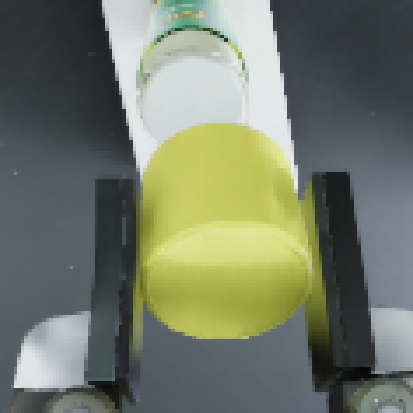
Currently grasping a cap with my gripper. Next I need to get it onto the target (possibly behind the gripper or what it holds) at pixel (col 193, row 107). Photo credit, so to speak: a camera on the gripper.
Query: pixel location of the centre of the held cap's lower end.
x=217, y=183
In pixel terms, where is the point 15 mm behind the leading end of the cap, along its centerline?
x=222, y=233
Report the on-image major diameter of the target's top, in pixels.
106
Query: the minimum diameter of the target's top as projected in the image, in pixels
99
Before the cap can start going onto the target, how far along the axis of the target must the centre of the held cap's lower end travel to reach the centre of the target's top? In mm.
Can't tell exactly from this far: about 13 to 30 mm. A closer look would settle it.
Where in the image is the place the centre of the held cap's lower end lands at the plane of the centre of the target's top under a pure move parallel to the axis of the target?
x=212, y=138
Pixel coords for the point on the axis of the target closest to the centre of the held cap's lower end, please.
x=195, y=148
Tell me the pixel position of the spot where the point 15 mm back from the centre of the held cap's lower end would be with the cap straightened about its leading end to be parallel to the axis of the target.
x=220, y=216
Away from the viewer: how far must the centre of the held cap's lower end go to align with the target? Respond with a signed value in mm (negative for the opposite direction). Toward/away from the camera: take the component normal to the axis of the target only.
-8
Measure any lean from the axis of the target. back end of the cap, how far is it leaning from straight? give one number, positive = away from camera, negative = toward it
+14°
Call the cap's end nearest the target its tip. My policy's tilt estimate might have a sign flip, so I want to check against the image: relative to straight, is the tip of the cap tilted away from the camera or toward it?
The tip is tilted toward the camera.
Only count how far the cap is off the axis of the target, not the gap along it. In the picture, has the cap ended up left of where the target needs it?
No
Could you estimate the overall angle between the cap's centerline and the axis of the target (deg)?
14
